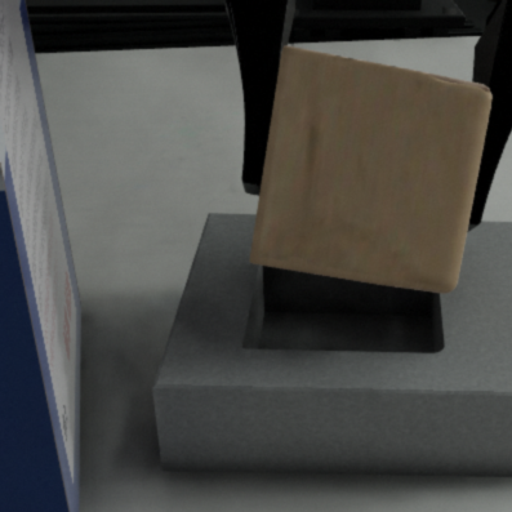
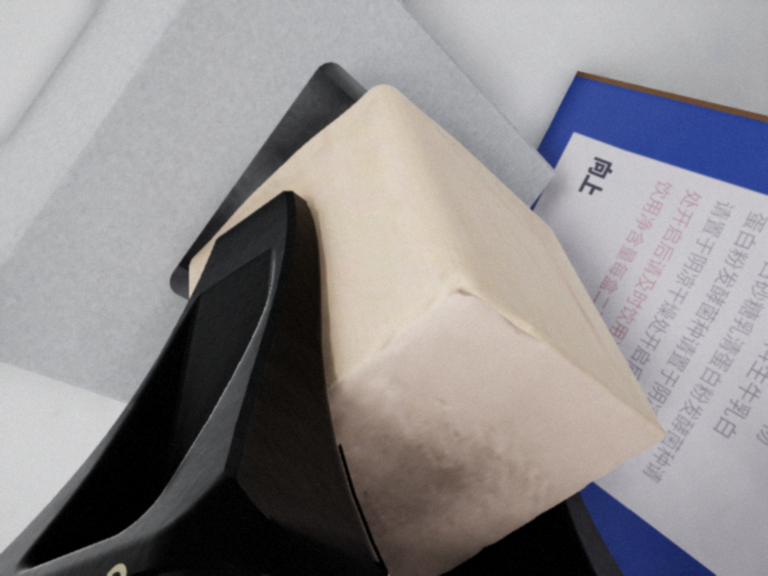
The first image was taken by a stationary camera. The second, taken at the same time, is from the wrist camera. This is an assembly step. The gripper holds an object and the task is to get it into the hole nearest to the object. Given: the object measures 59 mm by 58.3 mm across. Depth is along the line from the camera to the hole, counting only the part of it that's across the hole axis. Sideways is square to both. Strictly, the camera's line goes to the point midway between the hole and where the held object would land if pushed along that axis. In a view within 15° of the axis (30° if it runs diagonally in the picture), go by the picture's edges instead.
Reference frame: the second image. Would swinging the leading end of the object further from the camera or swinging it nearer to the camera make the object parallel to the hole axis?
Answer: Nearer

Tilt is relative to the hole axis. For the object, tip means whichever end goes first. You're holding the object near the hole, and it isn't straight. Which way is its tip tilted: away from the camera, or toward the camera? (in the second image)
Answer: away

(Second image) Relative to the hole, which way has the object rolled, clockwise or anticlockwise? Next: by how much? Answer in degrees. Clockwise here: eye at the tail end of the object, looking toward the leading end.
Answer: 1° anticlockwise

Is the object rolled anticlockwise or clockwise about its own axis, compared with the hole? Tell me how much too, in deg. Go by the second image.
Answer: 1° anticlockwise

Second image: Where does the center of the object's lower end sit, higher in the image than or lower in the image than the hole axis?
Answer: Higher

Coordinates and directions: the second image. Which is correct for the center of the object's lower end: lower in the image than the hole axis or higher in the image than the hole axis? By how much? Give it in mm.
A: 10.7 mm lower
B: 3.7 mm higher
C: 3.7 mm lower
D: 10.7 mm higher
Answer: B

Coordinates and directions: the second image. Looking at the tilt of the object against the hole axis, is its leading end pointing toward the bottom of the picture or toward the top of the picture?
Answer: Up

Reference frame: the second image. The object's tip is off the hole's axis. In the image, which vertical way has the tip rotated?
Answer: Up
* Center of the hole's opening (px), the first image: [346, 297]
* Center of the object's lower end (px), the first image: [351, 266]
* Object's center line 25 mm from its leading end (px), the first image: [364, 186]
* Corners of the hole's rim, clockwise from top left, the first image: [262, 249], [436, 254], [445, 353], [241, 348]
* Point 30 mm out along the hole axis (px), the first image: [348, 213]
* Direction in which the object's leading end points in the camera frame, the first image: [-0.18, 0.97, 0.16]
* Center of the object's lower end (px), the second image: [374, 243]
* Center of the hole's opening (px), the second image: [335, 234]
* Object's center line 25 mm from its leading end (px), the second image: [397, 322]
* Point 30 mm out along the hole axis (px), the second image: [409, 293]
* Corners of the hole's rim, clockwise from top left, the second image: [327, 54], [476, 191], [342, 373], [162, 287]
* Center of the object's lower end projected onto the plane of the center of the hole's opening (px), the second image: [342, 218]
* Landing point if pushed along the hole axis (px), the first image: [350, 304]

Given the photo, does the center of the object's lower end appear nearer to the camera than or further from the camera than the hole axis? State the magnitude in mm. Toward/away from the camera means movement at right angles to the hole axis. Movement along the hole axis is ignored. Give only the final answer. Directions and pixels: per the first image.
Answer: 3.8 mm nearer

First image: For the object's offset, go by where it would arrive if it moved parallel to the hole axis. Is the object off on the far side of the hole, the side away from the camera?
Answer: No
